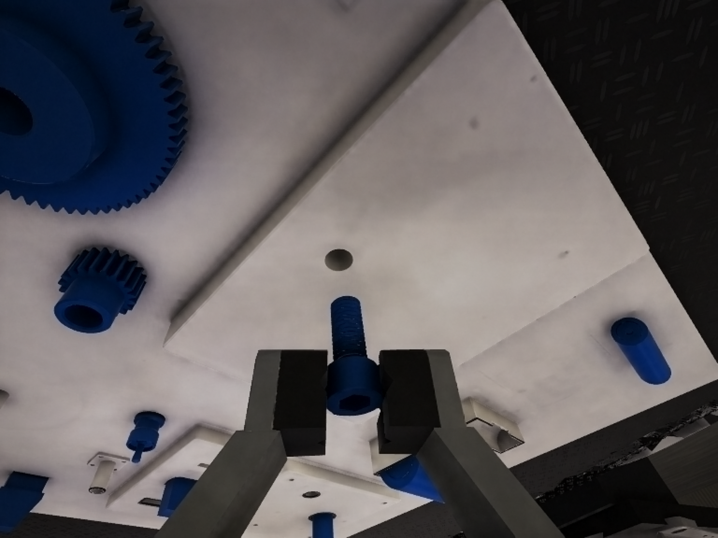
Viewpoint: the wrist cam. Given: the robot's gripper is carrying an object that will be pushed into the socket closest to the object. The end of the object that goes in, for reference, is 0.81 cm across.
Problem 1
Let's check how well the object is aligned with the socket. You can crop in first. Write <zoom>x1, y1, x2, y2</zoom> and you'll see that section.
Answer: <zoom>230, 180, 450, 400</zoom>
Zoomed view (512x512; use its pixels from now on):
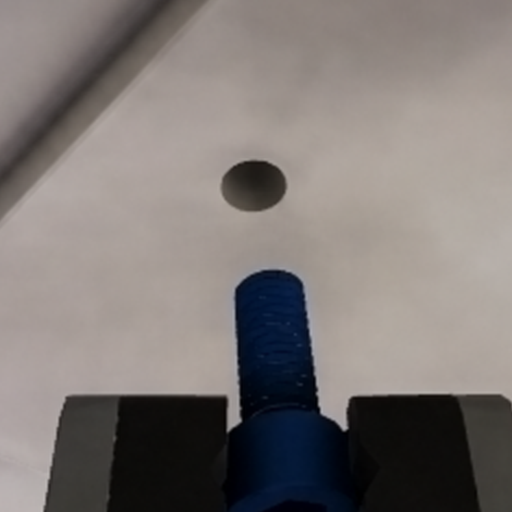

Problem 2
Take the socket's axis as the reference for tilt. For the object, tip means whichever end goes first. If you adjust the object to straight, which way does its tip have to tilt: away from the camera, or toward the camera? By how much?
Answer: Away from the camera, 3 degrees

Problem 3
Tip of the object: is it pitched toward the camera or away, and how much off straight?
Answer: Toward, 3°

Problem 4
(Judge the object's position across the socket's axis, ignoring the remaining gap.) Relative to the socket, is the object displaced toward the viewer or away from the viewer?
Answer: Toward the viewer
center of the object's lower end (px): (268, 291)
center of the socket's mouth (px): (253, 187)
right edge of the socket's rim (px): (286, 184)
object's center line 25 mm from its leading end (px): (287, 490)
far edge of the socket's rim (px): (256, 212)
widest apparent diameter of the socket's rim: 65 px
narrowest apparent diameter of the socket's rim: 50 px
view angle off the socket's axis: 39°
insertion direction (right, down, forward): [-0.10, -0.64, 0.76]
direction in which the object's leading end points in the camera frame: [-0.10, -0.68, 0.72]
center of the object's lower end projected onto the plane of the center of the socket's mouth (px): (256, 168)
